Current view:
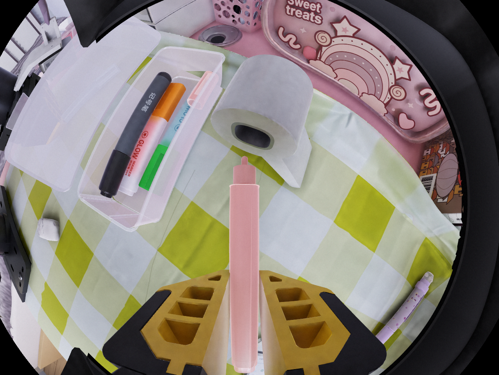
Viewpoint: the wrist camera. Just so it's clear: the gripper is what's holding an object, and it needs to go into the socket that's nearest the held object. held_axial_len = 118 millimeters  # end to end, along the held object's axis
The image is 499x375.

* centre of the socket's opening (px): (252, 137)
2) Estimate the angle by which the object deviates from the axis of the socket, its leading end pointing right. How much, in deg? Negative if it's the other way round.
-20
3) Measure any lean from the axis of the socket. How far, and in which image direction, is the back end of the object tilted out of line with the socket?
20° to the right
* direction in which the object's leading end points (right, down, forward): [0.00, -0.98, 0.20]
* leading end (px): (244, 156)
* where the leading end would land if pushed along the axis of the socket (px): (252, 137)
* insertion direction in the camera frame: [0.35, -0.92, 0.19]
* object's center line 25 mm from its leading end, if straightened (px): (226, 201)
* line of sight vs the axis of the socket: 65 degrees
